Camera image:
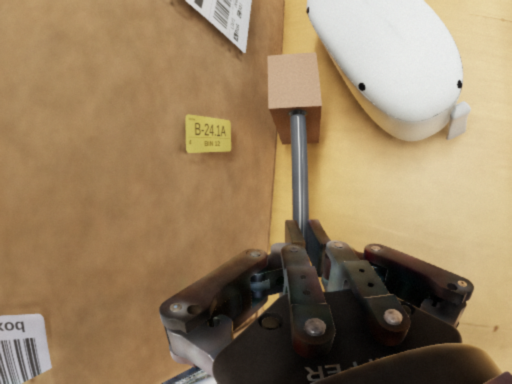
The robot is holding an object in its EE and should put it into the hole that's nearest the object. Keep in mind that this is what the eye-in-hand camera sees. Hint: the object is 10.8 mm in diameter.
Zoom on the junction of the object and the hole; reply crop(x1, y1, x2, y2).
crop(250, 80, 350, 180)
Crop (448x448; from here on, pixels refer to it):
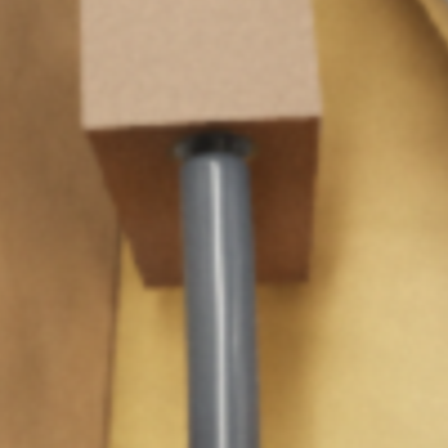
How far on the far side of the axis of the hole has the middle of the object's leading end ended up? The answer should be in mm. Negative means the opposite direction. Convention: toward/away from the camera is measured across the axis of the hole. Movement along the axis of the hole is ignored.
0.0
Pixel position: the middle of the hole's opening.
(213,150)
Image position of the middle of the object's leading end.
(214,161)
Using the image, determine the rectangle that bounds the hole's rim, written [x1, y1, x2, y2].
[175, 135, 252, 165]
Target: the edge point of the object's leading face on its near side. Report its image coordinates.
(213,148)
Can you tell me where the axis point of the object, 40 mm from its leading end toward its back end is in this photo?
(224,416)
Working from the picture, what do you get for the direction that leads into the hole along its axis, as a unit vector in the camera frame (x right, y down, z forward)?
[0.00, -0.99, 0.12]
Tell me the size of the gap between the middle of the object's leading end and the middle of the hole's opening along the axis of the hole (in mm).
1.9 mm
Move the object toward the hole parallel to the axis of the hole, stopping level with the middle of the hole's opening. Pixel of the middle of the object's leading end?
(213,150)
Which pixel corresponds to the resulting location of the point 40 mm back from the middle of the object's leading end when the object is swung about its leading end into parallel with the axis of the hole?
(223,414)
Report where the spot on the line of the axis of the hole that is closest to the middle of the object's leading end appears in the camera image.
(214,161)
